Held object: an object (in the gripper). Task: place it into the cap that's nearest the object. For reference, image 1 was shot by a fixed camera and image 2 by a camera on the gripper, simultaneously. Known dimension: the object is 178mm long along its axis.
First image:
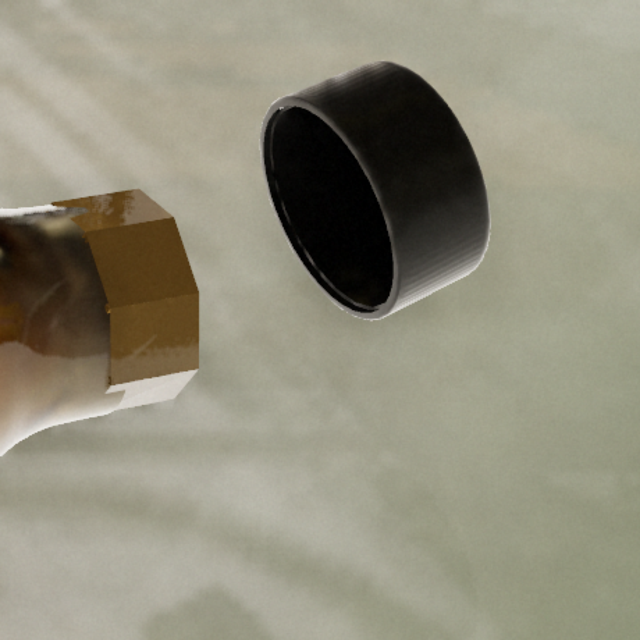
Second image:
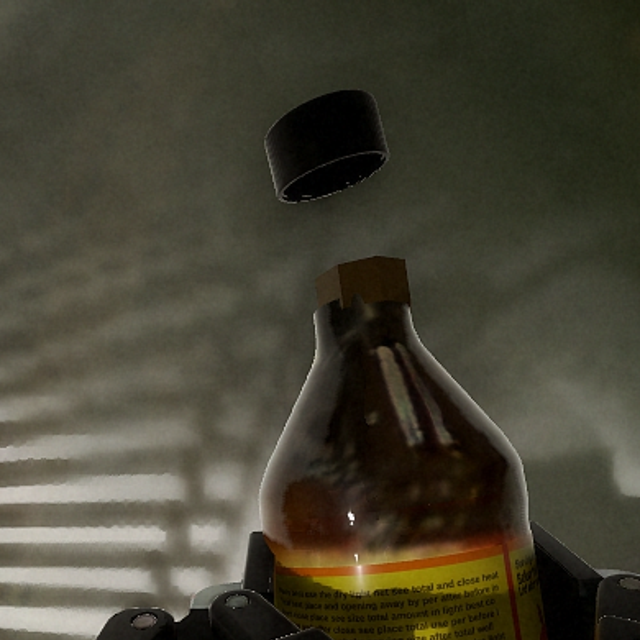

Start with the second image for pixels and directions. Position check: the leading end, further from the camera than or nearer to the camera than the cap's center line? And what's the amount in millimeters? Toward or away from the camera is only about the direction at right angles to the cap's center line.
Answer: 0.4 mm further

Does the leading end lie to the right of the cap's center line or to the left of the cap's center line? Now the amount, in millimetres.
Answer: 0.7 mm right

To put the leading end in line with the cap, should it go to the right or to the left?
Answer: Left

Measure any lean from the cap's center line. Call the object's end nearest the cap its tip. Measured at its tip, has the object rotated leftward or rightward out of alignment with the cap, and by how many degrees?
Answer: Rightward, 6°

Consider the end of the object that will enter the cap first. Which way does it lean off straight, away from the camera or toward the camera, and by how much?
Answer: Away from the camera, 12°

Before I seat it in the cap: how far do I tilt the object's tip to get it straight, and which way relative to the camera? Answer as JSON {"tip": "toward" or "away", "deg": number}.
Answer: {"tip": "toward", "deg": 12}

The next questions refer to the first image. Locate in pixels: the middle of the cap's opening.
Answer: (329, 210)

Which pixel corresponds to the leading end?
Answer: (158, 293)

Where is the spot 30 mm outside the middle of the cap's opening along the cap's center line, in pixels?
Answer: (125, 302)

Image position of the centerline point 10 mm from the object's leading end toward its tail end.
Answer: (81, 306)

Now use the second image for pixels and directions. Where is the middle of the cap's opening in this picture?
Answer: (332, 178)

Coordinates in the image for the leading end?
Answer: (360, 274)

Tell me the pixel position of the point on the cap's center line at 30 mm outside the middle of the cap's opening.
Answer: (361, 290)

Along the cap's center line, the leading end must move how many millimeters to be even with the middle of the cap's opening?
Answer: 25.9 mm

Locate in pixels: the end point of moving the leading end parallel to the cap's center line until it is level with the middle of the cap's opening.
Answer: (335, 177)

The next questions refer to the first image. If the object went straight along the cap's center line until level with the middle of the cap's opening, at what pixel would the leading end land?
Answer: (333, 215)

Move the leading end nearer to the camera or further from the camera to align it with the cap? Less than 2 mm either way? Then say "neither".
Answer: neither
